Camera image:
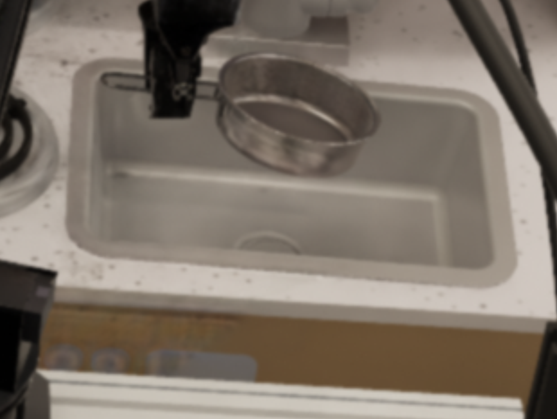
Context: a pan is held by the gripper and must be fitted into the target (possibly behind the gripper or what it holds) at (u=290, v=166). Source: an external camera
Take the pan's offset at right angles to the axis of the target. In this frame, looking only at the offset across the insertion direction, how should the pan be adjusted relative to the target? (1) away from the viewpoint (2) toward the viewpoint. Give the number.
1

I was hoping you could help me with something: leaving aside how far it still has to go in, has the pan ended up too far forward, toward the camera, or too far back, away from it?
forward

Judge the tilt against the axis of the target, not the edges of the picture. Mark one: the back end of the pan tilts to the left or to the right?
right

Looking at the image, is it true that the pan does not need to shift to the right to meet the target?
No

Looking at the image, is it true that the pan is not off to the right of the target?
Yes

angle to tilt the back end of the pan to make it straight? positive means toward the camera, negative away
+9°

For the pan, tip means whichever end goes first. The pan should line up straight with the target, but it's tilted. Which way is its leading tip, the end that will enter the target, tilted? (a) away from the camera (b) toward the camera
b
